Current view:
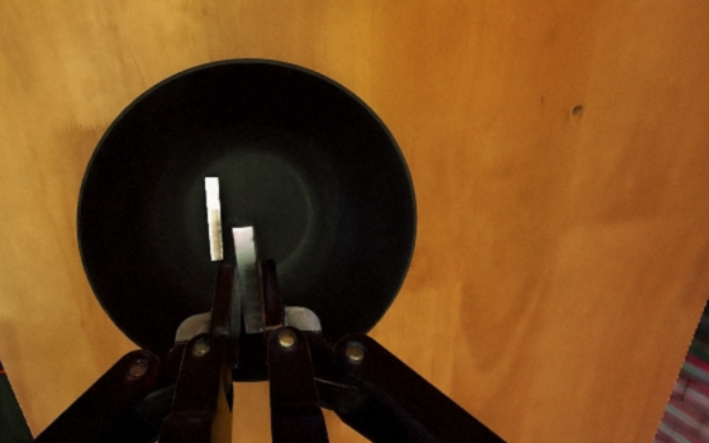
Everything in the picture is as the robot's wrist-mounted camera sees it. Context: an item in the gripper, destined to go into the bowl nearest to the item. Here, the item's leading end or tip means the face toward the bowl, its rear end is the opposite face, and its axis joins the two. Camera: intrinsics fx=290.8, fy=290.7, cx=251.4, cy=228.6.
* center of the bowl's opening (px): (251,246)
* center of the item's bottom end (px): (250,269)
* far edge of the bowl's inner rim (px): (267,379)
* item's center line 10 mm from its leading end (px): (250,280)
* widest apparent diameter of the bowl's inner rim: 333 px
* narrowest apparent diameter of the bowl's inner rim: 314 px
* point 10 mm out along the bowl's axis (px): (252,254)
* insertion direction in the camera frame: [-0.05, -0.28, 0.96]
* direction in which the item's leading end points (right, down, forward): [0.00, -0.38, 0.93]
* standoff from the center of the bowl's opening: 6 mm
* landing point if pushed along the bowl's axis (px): (249,264)

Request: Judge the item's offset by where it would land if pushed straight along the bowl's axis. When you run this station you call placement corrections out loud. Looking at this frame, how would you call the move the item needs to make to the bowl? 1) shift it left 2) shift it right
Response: 2

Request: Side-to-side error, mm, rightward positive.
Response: -2 mm

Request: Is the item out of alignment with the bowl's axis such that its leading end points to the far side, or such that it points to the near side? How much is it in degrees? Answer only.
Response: 5.3° to the near side

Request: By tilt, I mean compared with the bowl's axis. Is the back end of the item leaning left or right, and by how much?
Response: Left, 3.4°

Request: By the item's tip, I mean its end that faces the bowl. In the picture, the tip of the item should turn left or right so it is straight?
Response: left

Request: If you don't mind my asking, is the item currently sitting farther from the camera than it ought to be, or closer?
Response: farther

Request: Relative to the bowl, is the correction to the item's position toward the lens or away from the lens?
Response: Toward the lens
